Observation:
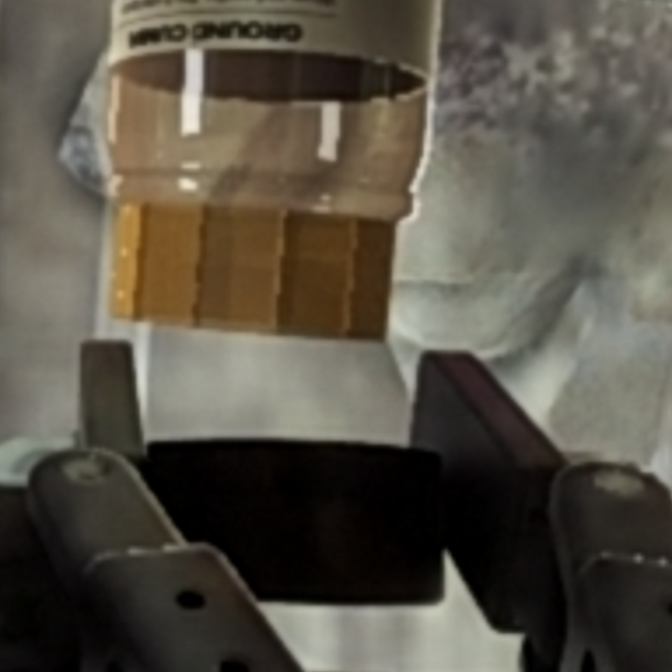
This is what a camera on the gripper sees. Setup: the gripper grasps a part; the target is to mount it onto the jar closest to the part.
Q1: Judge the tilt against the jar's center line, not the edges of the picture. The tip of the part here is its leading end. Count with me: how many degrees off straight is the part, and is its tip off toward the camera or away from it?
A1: 13 degrees, away from the camera.
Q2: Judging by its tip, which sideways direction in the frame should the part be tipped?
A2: Right
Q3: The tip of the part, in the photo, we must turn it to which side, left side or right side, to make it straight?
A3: right
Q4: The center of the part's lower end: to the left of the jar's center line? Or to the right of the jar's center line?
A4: right
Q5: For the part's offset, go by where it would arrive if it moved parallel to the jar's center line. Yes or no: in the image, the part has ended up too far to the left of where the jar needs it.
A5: No
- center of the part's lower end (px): (275, 454)
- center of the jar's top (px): (247, 327)
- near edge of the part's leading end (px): (275, 438)
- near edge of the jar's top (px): (244, 333)
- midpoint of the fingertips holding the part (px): (267, 403)
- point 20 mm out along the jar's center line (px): (235, 469)
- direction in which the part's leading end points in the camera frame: [0.04, -0.98, 0.21]
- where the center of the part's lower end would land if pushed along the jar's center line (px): (285, 331)
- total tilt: 14°
